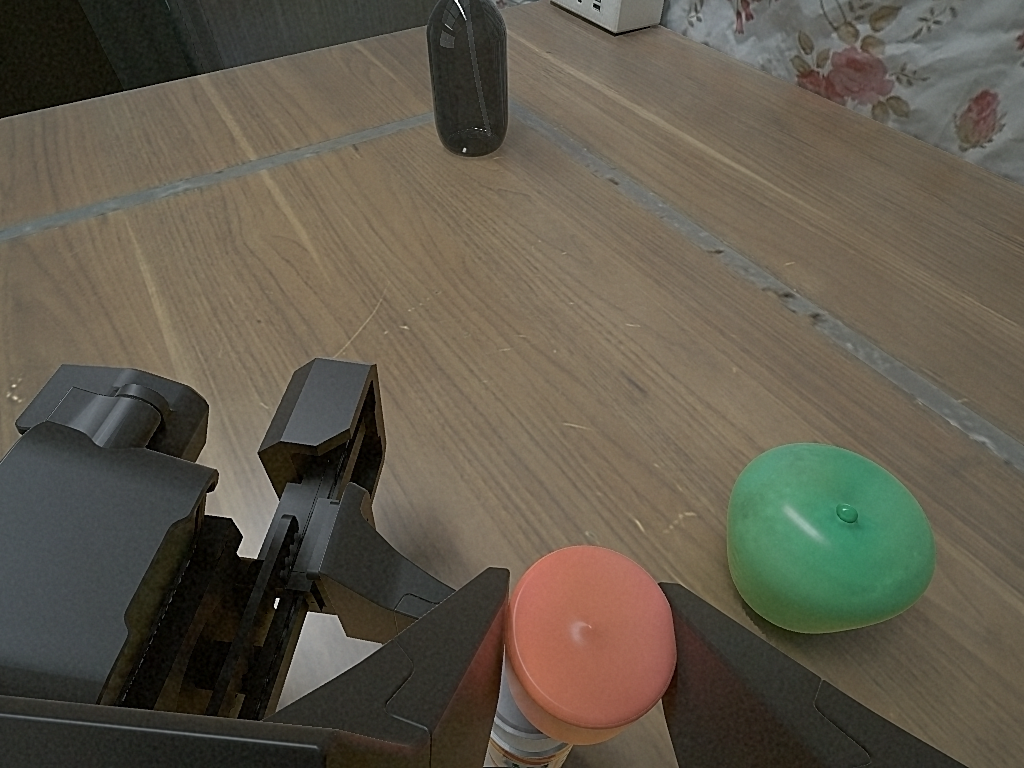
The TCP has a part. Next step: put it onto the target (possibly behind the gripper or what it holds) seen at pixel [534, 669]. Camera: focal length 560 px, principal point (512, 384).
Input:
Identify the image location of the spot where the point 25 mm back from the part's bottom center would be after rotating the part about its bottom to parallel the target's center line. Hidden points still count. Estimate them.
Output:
(590, 618)
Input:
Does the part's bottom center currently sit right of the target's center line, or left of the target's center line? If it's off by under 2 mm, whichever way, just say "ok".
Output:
Right
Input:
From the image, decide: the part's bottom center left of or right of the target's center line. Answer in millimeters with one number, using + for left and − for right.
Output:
-8
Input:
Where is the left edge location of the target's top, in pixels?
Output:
(474, 669)
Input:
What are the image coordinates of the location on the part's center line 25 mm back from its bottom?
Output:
(591, 626)
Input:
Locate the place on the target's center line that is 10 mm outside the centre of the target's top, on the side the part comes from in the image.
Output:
(535, 657)
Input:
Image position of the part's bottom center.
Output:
(576, 659)
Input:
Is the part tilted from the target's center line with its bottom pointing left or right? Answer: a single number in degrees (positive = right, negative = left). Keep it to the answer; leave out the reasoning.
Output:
0
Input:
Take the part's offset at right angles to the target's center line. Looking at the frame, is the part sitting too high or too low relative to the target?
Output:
Too low
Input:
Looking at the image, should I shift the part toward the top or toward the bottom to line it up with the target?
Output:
Shift it toward the top of the image.
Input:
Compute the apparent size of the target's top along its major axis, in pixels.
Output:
132 px
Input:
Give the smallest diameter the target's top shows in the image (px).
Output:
119 px
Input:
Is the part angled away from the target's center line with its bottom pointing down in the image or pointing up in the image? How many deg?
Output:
Up, 3°
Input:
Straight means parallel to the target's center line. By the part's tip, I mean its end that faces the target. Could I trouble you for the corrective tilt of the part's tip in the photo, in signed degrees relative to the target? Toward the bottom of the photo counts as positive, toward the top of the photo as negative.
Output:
+3°
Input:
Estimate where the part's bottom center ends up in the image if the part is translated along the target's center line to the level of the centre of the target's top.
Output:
(572, 673)
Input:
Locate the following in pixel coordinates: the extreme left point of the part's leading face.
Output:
(504, 659)
